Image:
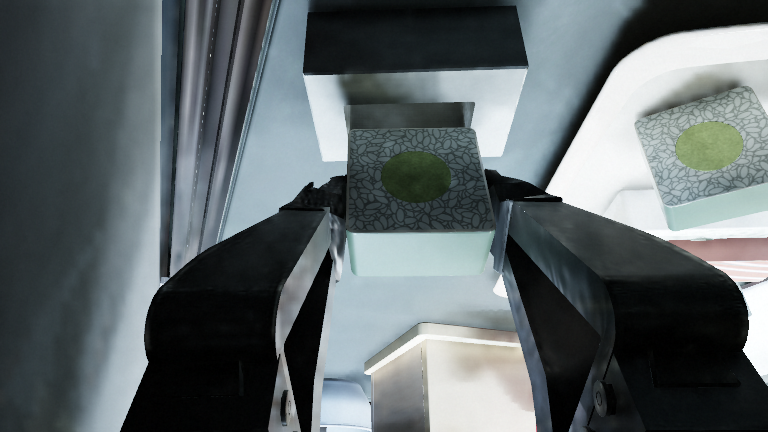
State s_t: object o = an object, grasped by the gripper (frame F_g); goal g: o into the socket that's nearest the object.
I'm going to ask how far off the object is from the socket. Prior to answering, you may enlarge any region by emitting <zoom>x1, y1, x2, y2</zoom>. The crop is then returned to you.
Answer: <zoom>260, 50, 550, 340</zoom>
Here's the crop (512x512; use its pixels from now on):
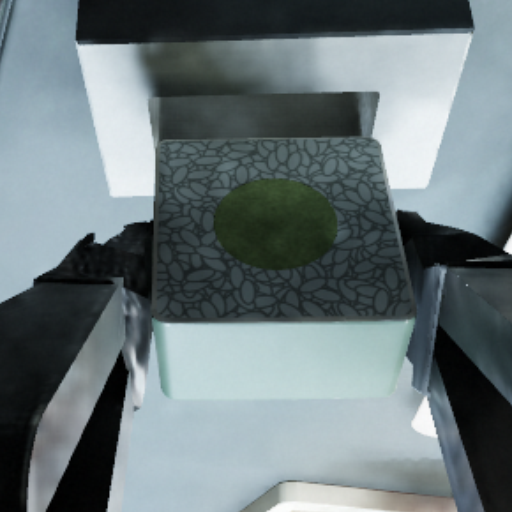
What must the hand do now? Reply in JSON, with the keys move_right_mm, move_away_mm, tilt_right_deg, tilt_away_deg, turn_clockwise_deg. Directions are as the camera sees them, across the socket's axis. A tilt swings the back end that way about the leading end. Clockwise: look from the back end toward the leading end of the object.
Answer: {"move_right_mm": -0.3, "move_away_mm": -1.7, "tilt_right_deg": 0, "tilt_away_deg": 7, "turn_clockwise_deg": -1}
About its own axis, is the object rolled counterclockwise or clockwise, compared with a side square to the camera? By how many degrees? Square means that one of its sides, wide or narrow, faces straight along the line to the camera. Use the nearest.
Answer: Clockwise, 4 degrees
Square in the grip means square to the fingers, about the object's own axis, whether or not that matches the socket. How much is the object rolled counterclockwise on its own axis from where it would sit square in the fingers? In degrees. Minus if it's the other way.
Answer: 0
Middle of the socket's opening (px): (262, 137)
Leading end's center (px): (266, 179)
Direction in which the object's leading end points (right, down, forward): [-0.01, -0.80, 0.60]
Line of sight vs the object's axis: 46 degrees
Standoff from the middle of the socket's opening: 7.6 mm
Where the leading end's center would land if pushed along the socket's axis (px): (264, 143)
